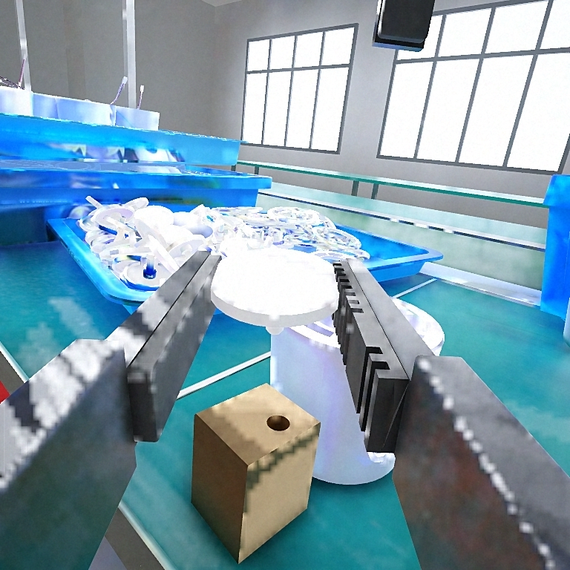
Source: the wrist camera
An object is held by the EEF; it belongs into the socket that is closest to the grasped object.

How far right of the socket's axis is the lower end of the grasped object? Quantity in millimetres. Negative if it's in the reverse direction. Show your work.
Leading end at (274, 331), socket at (278, 422)
Gap along the axis ≈ 27.2 mm
Pushed straight in, it lands at (265, 417)
Its miss has a component of 13.6 px left
Scale that way ≈ 3.56 px/mm
Offset = 13.6 / 3.56 = 3.8 mm
Final answer: -3.8

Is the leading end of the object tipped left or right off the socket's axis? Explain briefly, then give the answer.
Leading end at (274, 331)
10 mm back along its center line: (276, 298)
If it were straight, that would be at (278, 295)
The difference has a component of 1.9 px left
At about 4.01 px/mm, that's 1.9 / 4.01 = 0.5 mm
Its top leans asin(0.5 / 10) = 3° that way, so its leading end points right
Final answer: right

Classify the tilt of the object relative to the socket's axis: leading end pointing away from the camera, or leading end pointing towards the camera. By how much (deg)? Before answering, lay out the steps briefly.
If it were straight, the object would be seen about 64° from end-on
It's seen about 53° from end-on
Its top leans 64 - 53 = 11° towards the camera, so its leading end points away from the camera
Final answer: away, 11 degrees

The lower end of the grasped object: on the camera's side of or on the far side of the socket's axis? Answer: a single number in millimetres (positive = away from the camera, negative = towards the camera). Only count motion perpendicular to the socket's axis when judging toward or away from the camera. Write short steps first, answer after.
Leading end at (274, 331), socket at (278, 422)
Gap along the axis ≈ 27.2 mm
Pushed straight in, it lands at (265, 417)
Its miss has a component of 3.5 px away from the camera
Scale that way ≈ 2.36 px/mm
Offset = 3.5 / 2.36 = 1.5 mm
Final answer: 1.5

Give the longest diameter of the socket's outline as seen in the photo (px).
23 px

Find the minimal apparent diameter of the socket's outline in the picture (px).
15 px

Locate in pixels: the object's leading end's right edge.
(283, 331)

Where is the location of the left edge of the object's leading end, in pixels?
(265, 330)

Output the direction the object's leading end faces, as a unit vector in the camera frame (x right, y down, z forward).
[-0.05, 0.87, 0.49]

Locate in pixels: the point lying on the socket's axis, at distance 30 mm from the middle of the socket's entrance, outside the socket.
(290, 325)

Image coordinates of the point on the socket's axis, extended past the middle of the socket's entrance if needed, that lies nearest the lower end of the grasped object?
(289, 335)
